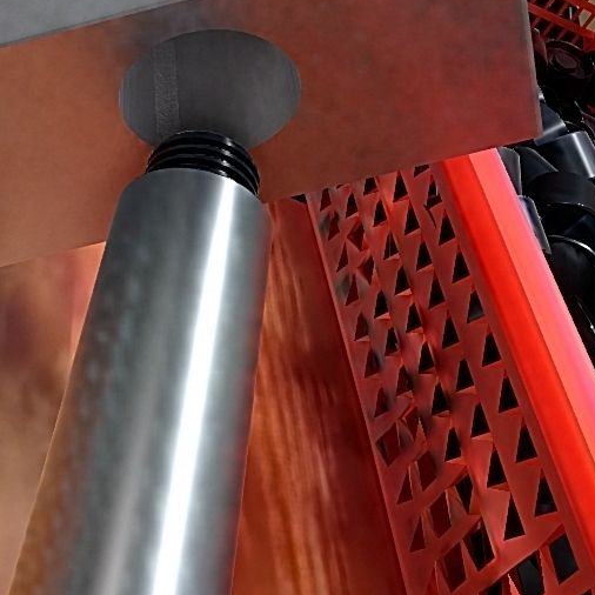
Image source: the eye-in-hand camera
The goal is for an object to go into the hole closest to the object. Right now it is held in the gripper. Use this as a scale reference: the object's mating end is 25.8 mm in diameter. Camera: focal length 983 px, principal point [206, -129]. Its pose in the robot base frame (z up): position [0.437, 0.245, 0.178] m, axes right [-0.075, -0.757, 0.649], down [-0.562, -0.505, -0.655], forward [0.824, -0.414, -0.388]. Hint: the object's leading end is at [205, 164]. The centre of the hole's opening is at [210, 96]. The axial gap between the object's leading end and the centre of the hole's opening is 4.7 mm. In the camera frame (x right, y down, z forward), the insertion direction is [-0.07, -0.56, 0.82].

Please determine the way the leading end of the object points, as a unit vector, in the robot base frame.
[0.97, -0.18, 0.14]
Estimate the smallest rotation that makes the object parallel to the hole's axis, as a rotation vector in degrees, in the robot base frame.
[0, 8, 11]
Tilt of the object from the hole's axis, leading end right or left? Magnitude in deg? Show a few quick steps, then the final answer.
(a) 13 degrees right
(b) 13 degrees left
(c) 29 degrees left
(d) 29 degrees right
Leading end at [205, 164]
50 mm back along its center line: [145, 468]
If it were straight, that would be at [233, 474]
The difference has a component of 87.2 px left
At about 7.69 px/mm, that's 87.2 / 7.69 = 11.3 mm
Its back end leans asin(11.3 / 50) = 13° that way, so its leading end points right
=> a
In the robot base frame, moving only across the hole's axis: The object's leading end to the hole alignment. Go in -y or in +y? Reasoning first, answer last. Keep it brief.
Move right ≈ 2.0 mm, along [0.00, -0.71, 0.70]
Move away from the camera ≈ -11.5 mm, along [0.00, -0.70, -0.71]
y: 2.0 × -0.71 + -11.5 × -0.7 = 6.6 mm
=> +y
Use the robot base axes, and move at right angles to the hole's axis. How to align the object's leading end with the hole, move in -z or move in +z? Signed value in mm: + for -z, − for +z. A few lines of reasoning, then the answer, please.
Move right ≈ 2.0 mm, along [0.00, -0.71, 0.70]
Move away from the camera ≈ -11.5 mm, along [0.00, -0.70, -0.71]
z: 2.0 × 0.7 + -11.5 × -0.71 = 9.6 mm
=> -9.6
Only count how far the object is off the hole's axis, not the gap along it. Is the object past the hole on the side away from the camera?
Yes
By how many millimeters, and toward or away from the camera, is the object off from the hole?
11.5 mm away from the camera.
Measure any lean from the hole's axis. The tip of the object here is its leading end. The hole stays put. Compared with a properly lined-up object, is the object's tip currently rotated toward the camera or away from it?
The tip is rotated 2° away from the camera.
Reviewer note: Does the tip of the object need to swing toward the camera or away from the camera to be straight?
The tip needs to swing 2° toward the camera.
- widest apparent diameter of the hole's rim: 183 px
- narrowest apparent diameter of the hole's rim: 127 px
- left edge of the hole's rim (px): [119, 106]
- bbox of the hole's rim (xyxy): [119, 29, 301, 157]
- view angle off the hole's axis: 47 degrees
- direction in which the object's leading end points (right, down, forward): [0.15, -0.55, 0.82]
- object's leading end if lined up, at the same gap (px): [212, 118]
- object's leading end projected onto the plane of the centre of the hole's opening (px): [203, 143]
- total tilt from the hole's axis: 13 degrees
